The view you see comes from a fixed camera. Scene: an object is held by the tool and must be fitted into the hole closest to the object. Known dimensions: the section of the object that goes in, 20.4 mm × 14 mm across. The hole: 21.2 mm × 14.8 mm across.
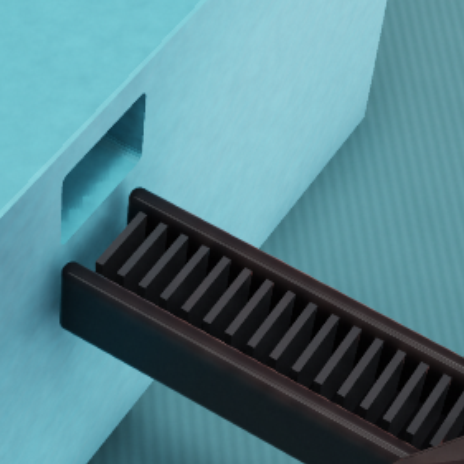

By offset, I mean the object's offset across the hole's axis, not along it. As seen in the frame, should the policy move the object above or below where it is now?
Above
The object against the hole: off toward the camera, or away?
away
